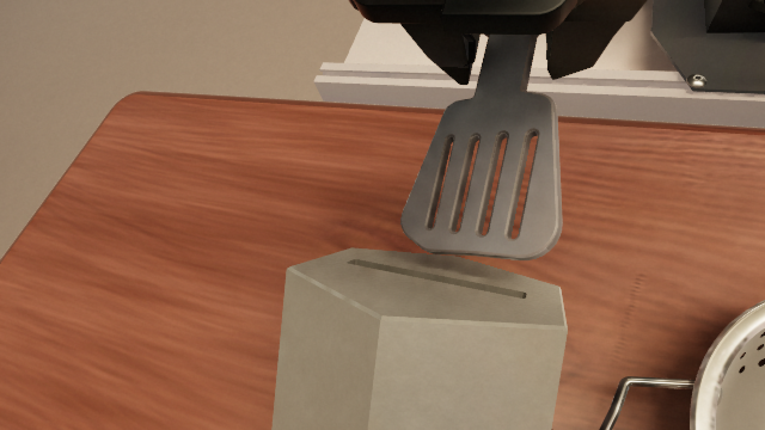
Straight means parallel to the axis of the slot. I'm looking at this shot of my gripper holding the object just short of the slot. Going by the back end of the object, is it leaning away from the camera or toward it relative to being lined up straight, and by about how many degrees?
Away from the camera, 18.4°

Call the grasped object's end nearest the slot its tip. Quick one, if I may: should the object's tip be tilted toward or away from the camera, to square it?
Away

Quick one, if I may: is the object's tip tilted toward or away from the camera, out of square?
Toward

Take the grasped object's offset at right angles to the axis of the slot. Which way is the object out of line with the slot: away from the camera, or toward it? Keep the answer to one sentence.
It is out of line toward the camera.

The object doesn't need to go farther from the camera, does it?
Yes, it does.

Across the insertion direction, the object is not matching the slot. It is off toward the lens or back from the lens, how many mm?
Toward the lens, 1.9 mm.

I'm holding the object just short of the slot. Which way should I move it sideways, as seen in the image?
Left.

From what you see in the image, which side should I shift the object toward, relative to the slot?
The left

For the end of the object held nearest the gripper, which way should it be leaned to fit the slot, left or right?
left
